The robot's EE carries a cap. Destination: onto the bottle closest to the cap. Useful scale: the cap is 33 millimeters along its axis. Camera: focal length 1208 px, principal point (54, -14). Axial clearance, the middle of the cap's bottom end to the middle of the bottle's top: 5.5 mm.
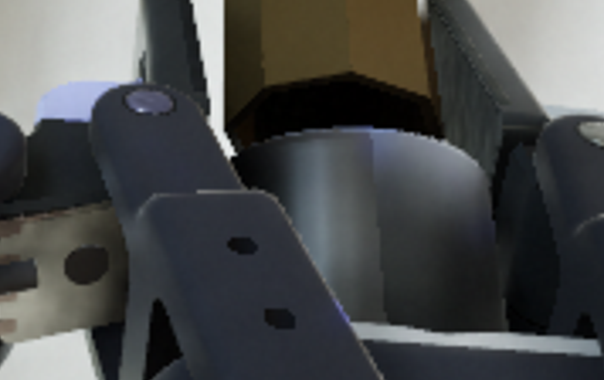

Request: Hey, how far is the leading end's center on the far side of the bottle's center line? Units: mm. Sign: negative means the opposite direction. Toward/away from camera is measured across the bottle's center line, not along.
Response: 0

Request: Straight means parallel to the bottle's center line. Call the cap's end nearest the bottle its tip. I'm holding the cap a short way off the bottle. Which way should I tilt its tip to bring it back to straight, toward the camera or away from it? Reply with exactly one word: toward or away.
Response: away

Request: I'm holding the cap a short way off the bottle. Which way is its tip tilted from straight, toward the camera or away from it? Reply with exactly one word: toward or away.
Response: toward

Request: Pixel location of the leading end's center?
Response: (344, 180)

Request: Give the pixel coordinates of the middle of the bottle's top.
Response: (333, 138)

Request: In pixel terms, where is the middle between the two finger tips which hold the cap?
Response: (292, 44)

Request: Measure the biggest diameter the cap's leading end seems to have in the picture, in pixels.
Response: 278

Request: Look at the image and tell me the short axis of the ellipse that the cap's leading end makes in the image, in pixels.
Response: 108

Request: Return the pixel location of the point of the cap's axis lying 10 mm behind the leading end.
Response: (349, 265)

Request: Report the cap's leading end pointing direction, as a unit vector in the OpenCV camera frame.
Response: [0.07, -0.85, 0.53]

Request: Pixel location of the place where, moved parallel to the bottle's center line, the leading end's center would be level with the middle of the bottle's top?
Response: (341, 140)

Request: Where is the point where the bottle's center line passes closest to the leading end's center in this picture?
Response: (336, 179)
